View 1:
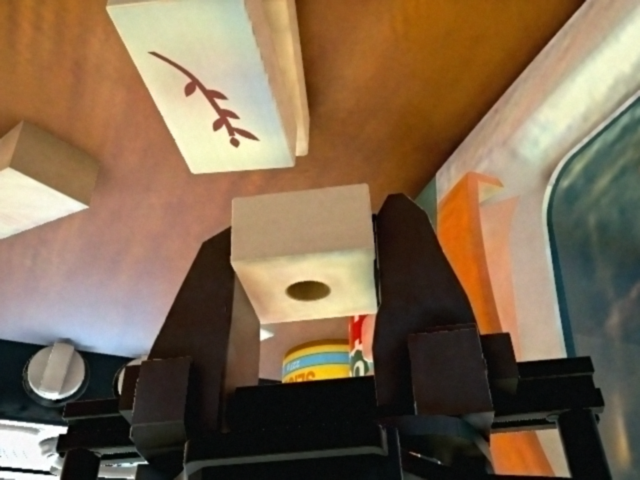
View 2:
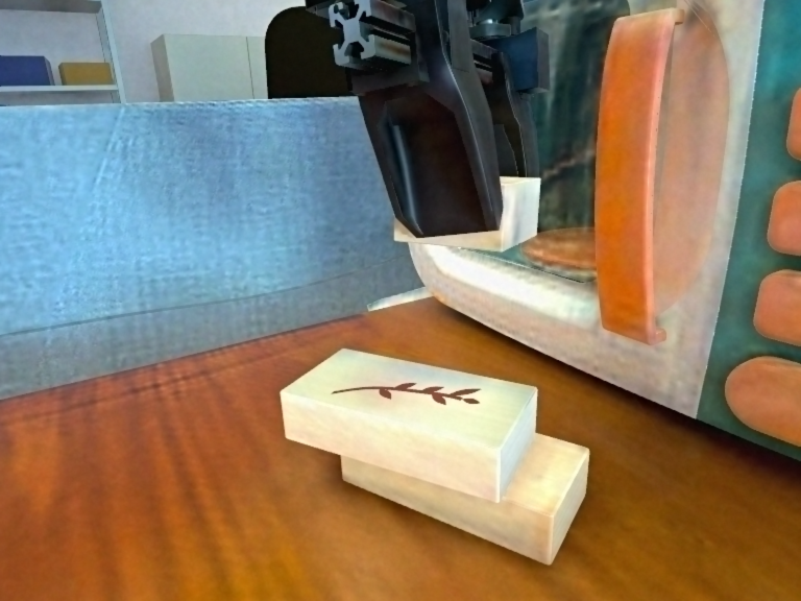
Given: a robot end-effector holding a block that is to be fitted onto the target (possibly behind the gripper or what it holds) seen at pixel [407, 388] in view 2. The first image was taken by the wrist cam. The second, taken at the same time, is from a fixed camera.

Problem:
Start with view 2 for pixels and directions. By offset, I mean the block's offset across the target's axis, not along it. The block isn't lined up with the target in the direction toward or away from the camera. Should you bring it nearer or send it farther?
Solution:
Nearer
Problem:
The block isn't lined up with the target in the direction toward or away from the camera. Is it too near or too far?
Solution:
Too far
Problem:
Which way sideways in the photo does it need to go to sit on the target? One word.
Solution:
left
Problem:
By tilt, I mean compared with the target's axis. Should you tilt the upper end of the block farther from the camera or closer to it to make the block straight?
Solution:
closer
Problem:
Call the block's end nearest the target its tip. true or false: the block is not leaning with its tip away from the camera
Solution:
true
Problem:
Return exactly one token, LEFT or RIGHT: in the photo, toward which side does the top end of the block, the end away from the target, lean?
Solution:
RIGHT
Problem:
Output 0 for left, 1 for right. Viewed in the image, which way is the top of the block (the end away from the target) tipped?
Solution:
1
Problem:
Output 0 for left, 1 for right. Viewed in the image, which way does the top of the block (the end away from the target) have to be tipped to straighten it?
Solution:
0
